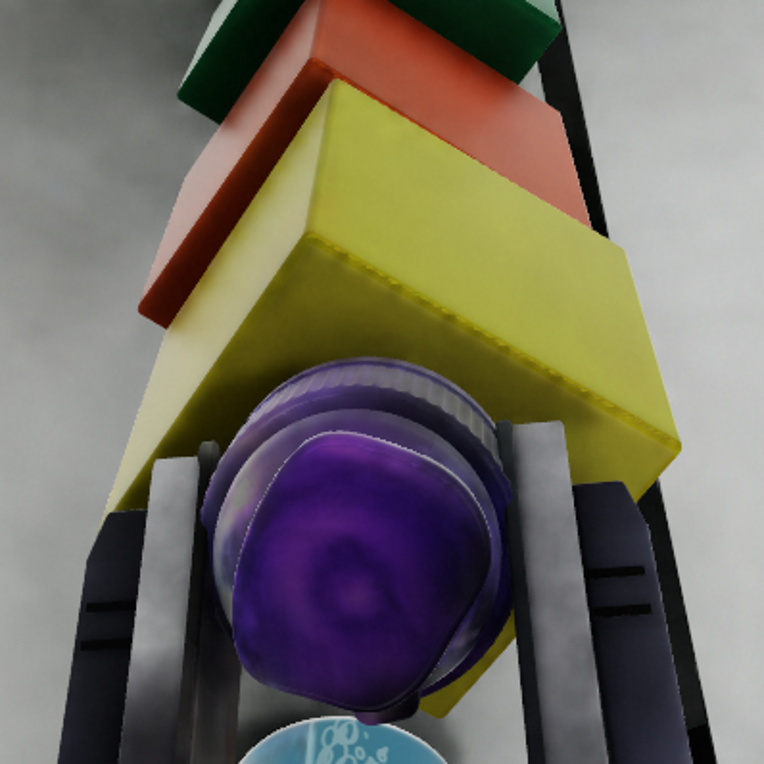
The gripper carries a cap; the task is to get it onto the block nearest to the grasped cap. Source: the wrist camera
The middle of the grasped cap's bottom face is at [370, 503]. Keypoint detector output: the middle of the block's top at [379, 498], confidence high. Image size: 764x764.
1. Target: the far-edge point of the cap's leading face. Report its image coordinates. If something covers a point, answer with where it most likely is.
[358, 652]
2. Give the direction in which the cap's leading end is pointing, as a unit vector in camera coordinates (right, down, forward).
[0.10, 0.00, 1.00]
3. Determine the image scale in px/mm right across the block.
8.7
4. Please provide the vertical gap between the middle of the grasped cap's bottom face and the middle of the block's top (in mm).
9.2 mm
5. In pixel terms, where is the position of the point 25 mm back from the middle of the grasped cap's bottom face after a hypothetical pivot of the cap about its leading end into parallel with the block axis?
[359, 676]
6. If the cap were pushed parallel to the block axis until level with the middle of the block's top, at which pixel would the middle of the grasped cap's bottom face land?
[373, 453]
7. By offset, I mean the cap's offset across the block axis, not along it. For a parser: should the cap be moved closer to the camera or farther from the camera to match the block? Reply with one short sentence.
It should be moved farther from the camera.
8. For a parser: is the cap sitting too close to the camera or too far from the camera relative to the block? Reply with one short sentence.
It is too close to the camera.
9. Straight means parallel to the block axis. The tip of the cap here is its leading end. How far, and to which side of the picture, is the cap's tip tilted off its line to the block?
2.8° to the right
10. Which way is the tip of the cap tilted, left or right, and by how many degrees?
Right, 2.8 degrees
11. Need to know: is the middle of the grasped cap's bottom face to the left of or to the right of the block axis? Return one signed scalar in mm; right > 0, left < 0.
-1.0
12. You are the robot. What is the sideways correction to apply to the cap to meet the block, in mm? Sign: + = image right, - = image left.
+1.0 mm
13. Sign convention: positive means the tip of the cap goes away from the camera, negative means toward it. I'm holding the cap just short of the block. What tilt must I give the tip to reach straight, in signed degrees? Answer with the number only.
-22.8
